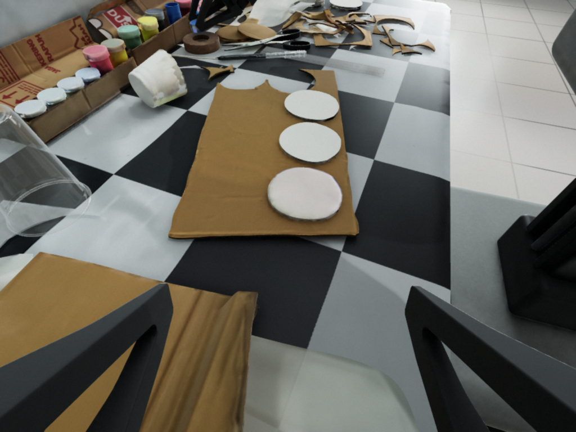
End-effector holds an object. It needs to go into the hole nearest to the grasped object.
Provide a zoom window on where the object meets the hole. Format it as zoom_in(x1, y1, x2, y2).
zoom_in(150, 0, 250, 100)
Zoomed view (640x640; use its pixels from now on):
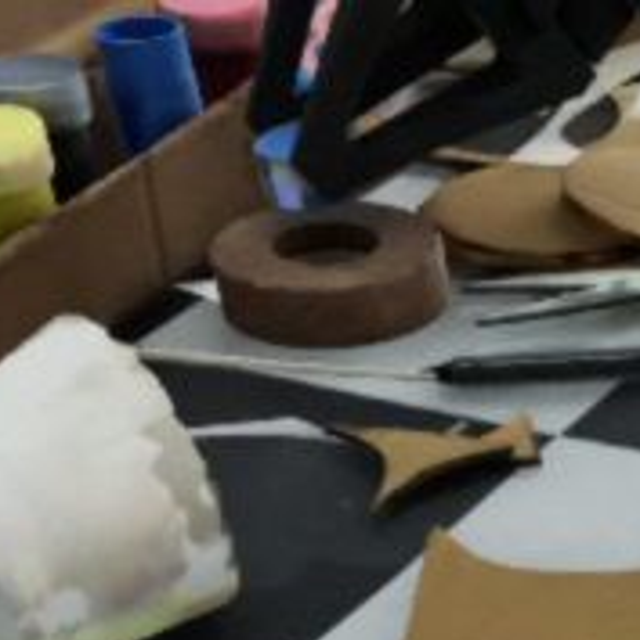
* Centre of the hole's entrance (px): [325, 243]
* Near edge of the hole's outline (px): [329, 264]
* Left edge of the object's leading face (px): [266, 196]
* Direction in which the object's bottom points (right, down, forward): [0.07, 0.60, 0.80]
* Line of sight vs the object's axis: 70°
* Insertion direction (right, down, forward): [-0.02, 0.64, 0.77]

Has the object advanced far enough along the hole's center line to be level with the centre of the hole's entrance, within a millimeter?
No
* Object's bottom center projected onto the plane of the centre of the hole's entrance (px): [324, 219]

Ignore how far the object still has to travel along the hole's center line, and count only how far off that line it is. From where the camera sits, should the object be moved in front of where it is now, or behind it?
in front

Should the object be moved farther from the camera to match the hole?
No

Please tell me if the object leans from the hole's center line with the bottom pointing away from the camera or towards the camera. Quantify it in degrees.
2° away

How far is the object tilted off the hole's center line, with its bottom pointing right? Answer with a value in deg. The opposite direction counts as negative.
+6
